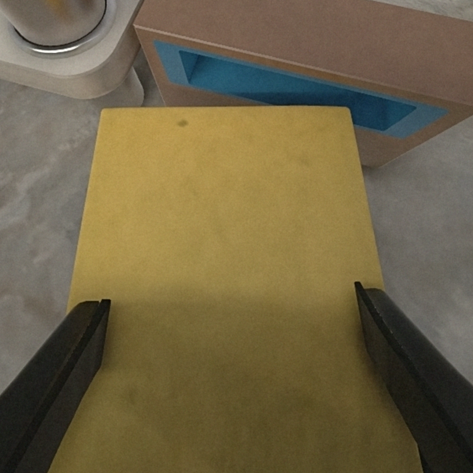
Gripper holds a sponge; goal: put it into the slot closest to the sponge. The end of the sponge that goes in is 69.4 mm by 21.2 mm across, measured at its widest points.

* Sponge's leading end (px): (227, 118)
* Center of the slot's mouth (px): (288, 93)
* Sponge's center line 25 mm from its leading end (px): (228, 207)
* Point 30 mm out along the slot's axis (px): (270, 188)
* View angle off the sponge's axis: 70°
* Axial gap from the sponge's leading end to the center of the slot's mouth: 14 mm
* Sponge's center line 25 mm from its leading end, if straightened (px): (203, 204)
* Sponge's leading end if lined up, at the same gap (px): (280, 133)
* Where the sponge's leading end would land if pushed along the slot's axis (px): (238, 78)
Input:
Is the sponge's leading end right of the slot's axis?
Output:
No
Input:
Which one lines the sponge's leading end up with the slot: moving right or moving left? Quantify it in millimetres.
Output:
17 mm right
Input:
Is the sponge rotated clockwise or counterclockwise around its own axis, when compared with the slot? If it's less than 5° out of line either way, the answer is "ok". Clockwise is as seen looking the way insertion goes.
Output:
ok
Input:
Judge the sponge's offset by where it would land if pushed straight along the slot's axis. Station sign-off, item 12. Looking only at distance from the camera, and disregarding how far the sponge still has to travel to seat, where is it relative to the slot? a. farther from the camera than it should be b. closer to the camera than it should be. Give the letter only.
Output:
b
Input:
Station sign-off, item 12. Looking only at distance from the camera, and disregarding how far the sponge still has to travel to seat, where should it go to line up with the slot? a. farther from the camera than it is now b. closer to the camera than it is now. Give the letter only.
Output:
a
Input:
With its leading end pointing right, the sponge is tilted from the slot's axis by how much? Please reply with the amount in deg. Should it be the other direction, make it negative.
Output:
-16
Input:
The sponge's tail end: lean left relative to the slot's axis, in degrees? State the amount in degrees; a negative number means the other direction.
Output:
-16
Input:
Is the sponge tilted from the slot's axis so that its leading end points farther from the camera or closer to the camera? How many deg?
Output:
1° farther
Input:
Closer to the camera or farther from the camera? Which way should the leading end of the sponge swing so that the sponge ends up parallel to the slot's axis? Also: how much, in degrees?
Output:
1° closer
